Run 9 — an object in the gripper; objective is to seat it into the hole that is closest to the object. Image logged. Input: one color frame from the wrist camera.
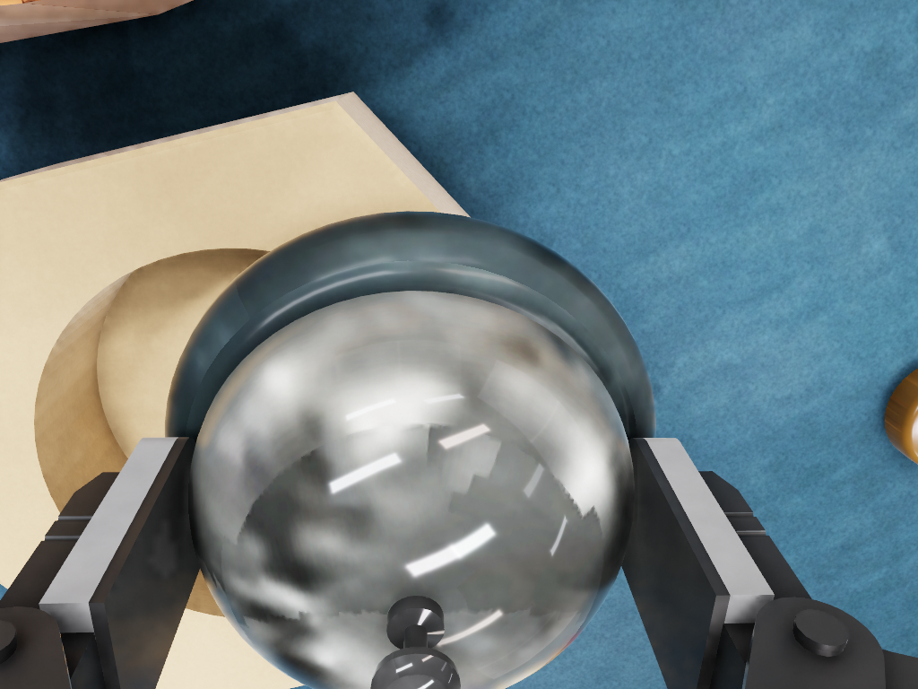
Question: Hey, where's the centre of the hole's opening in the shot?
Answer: [249, 450]

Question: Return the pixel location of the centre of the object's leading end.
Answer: [415, 443]

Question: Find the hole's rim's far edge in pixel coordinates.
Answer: [219, 616]

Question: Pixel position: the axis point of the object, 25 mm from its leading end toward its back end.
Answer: [415, 535]

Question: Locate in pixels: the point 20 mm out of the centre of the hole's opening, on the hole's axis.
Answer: [227, 504]

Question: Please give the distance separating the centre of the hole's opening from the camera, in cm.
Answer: 16.2 cm

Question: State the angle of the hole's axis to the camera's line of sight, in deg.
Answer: 30

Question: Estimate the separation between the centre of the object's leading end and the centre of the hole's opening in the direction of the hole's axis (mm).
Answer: 22.1

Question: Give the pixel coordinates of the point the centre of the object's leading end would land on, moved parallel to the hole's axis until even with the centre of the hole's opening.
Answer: [414, 392]

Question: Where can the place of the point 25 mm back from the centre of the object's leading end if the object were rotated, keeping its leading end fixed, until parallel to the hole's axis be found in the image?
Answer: [416, 525]

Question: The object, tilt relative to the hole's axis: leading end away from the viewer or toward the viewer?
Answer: Toward

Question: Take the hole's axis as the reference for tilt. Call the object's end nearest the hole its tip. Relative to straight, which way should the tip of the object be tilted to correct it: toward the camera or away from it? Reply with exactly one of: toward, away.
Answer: away

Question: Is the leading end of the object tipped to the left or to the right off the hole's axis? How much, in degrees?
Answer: 1° left

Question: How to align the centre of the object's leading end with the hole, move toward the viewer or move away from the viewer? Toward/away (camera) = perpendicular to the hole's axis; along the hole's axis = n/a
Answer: Away
